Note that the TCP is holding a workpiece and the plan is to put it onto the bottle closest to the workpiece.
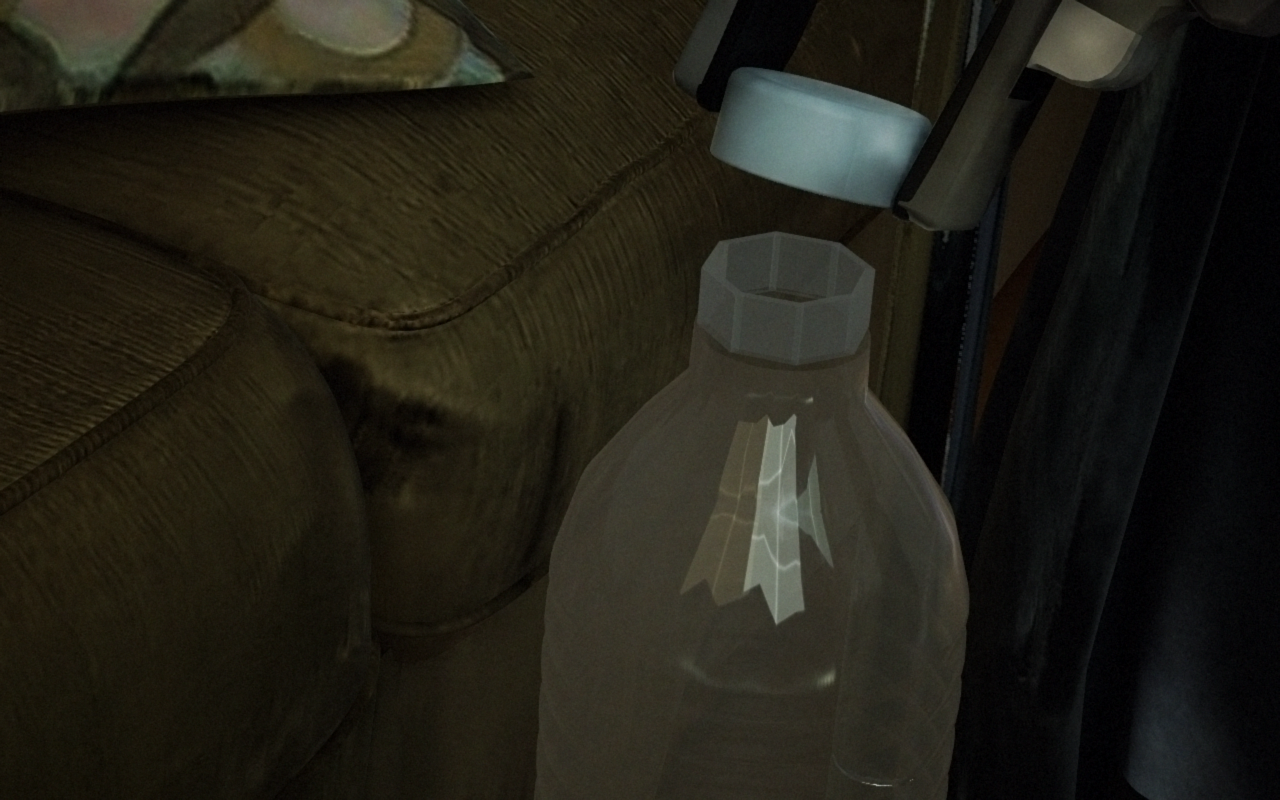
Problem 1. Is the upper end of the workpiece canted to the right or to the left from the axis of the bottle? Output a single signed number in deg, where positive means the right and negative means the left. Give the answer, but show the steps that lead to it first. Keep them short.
Bottom at [810, 180]
10 mm back along its center line: [828, 112]
If it were straight, that would be at [817, 115]
The difference has a component of 10.6 px to the right
At about 7.05 px/mm, that's 10.6 / 7.05 = 1.5 mm
Its upper end leans asin(1.5 / 10) = 9° that way, so its bottom points to the left
Answer: +9

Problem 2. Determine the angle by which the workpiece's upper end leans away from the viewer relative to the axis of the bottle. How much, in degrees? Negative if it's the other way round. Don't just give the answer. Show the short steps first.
If it were straight, the workpiece would be seen about 67° from end-on
It's seen about 83° from end-on
Its upper end leans 83 - 67 = 16° away from the viewer, so its bottom points toward the viewer
Answer: +16

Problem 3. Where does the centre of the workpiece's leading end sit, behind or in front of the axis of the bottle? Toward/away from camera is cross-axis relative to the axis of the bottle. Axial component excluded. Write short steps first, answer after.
Bottom at [810, 180], bottle at [789, 267]
Gap along the axis ≈ 8.6 mm
Pushed straight on, it lands at [804, 234]
Its miss has a component of 34.4 px away from the viewer
Scale that way ≈ 2.96 px/mm
Offset = 34.4 / 2.96 = 11.6 mm
Answer: Behind

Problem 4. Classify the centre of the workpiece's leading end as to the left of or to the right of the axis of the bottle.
Right
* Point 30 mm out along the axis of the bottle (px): [810, 68]
